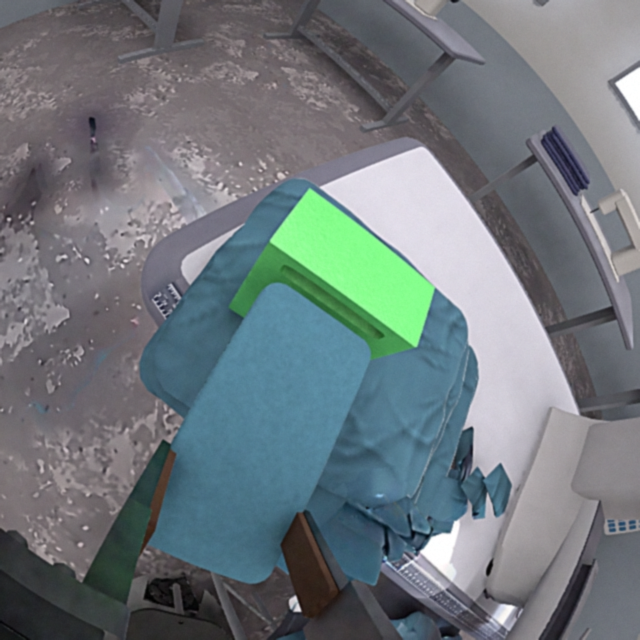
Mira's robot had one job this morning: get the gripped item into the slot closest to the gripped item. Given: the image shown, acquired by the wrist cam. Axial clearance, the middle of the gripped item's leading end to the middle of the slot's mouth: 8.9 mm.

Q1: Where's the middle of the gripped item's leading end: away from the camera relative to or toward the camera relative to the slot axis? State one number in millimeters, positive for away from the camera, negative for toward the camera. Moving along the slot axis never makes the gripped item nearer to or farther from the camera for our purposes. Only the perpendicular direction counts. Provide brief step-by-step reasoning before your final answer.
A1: Leading end at (323, 315), slot at (334, 304)
Gap along the axis ≈ 8.9 mm
Pushed straight in, it lands at (331, 300)
Its miss has a component of 2.3 px toward the camera
Scale that way ≈ 1.09 px/mm
Offset = 2.3 / 1.09 = 2.1 mm
=> -2.1
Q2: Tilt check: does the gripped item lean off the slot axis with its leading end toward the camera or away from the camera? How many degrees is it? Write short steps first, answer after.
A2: If it were straight, the gripped item would be seen about 63° from end-on
It's seen about 62° from end-on
Its tail end leans 63 - 62 = 1° toward the camera, so its leading end points away from the camera
=> away, 1°
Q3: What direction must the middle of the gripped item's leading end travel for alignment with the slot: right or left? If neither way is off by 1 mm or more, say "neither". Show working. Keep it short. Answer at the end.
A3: Leading end at (323, 315), slot at (334, 304)
Gap along the axis ≈ 8.9 mm
Pushed straight in, it lands at (331, 300)
Its miss has a component of 4.1 px left
Scale that way ≈ 2.16 px/mm
Offset = 4.1 / 2.16 = 1.9 mm
=> right
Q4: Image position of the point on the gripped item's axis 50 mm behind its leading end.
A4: (271, 416)
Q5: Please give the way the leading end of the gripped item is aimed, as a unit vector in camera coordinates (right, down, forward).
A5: [0.41, -0.80, 0.45]
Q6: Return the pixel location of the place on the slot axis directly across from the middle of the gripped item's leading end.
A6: (326, 319)
